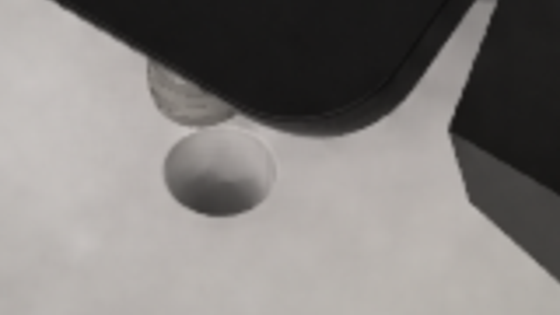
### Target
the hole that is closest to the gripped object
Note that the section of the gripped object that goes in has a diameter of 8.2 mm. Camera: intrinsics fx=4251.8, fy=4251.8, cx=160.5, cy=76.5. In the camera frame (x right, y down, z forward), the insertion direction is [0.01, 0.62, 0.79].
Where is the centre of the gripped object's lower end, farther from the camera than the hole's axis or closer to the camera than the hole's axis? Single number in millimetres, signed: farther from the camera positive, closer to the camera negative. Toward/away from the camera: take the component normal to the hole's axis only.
-1

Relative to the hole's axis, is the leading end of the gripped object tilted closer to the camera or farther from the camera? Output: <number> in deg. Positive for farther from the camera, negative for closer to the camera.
0

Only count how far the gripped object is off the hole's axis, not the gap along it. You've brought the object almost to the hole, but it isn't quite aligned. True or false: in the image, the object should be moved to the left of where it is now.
False

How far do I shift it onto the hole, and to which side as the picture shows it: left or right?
2 mm to the right
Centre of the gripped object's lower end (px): (199,86)
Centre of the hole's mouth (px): (220,169)
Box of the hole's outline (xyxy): [164, 125, 275, 214]
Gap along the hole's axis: 13 mm
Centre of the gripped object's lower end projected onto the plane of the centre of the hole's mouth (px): (199,181)
